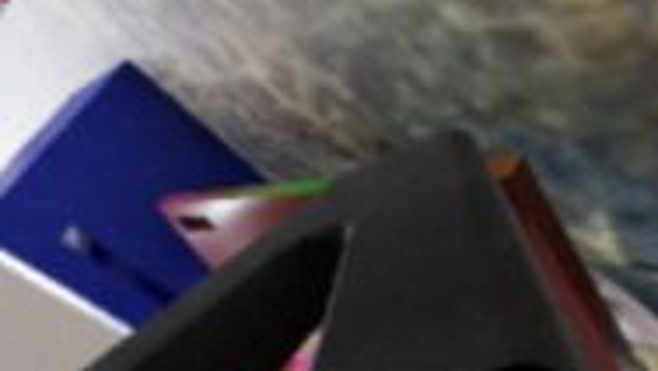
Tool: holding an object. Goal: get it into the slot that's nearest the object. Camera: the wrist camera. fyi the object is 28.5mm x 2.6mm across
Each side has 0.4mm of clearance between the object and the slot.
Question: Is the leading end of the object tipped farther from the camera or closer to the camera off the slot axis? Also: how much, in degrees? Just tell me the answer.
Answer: Farther, 1.4°
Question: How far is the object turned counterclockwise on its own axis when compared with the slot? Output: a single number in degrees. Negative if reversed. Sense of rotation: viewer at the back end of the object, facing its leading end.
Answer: -12.5
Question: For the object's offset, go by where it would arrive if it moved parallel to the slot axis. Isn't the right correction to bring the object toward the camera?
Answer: Yes
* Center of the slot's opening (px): (123, 270)
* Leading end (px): (211, 258)
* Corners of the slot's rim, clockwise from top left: (71, 226), (179, 297), (171, 310), (60, 239)
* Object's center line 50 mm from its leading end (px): (374, 275)
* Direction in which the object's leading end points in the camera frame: [-0.63, 0.07, 0.77]
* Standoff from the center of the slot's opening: 33 mm
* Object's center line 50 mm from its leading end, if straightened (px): (381, 277)
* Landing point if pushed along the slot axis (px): (150, 251)
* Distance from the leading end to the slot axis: 7 mm
